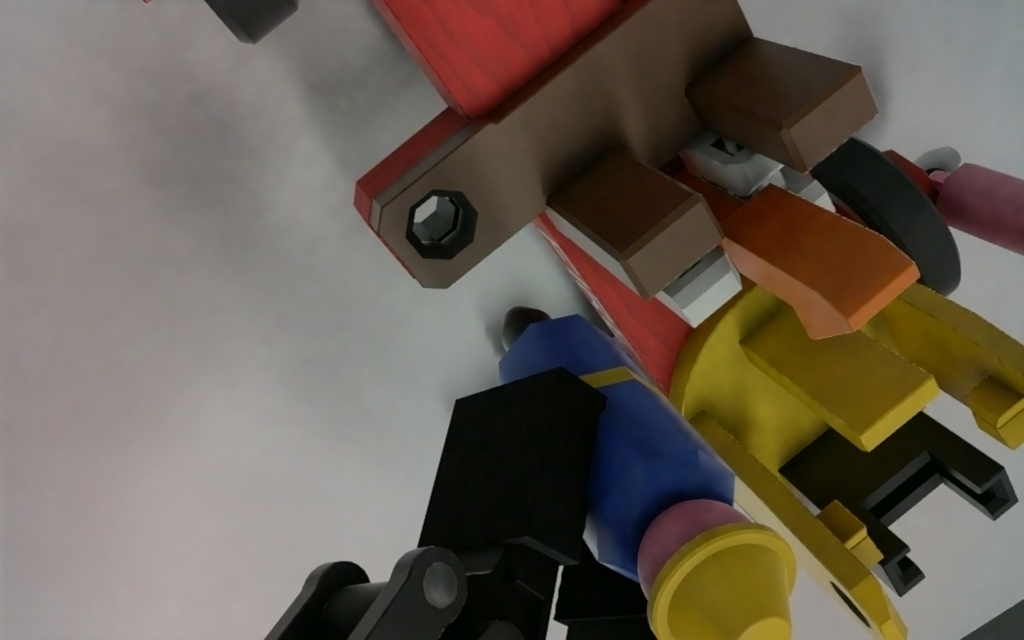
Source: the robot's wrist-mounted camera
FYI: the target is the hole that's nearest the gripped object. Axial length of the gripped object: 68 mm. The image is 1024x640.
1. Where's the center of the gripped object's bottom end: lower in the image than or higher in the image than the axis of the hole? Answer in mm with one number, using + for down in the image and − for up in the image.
+7.3

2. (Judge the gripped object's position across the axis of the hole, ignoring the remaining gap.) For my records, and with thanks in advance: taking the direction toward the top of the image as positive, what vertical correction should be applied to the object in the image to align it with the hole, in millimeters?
+7.3 mm

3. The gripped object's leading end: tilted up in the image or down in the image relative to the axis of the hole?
up

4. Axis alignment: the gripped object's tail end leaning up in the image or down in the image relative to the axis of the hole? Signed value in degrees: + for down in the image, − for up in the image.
+2

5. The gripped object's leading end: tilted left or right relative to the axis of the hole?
right

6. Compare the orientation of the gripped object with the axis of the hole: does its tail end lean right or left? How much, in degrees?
left, 2°
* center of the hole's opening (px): (441, 225)
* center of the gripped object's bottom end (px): (517, 319)
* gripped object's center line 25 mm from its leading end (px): (581, 403)
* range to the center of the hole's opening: 16.1 cm
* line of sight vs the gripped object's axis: 32°
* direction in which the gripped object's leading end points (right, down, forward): [-0.32, -0.43, 0.85]
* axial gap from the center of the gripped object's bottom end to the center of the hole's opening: 23.6 mm
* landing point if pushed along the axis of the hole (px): (468, 263)
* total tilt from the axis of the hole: 2°
